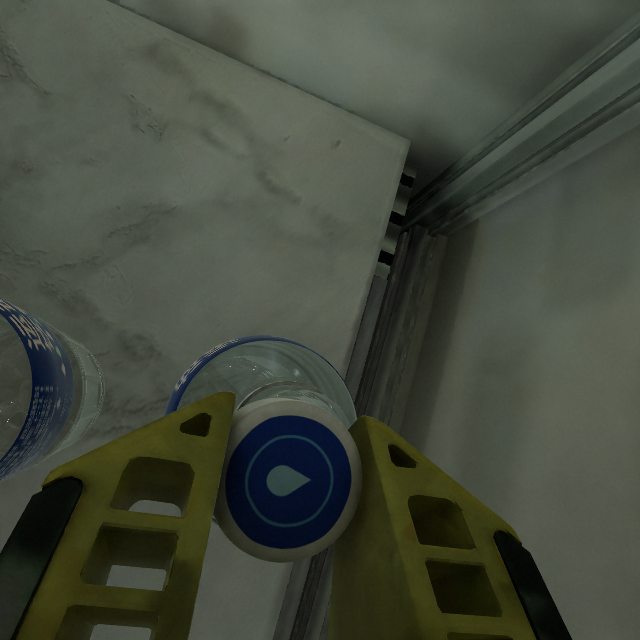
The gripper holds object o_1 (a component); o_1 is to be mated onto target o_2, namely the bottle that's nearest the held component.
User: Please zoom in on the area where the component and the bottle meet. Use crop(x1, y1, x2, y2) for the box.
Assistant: crop(90, 320, 410, 640)
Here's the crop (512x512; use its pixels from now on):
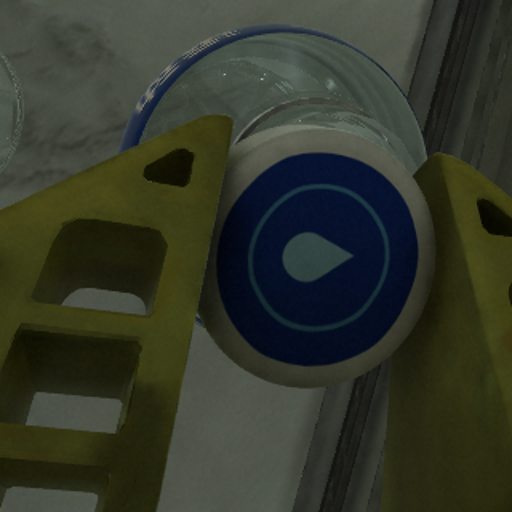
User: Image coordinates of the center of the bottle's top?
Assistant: x=337, y=204
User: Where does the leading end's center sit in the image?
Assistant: x=297, y=238
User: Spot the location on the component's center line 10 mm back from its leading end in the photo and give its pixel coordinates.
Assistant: x=311, y=249
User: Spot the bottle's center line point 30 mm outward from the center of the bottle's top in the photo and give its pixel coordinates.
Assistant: x=404, y=234
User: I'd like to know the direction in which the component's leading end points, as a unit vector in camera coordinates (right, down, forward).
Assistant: [-0.26, 0.14, 0.95]
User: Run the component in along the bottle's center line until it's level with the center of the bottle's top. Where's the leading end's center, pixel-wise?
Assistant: x=295, y=236
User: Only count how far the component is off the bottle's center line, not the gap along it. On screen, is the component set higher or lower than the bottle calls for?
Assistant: lower
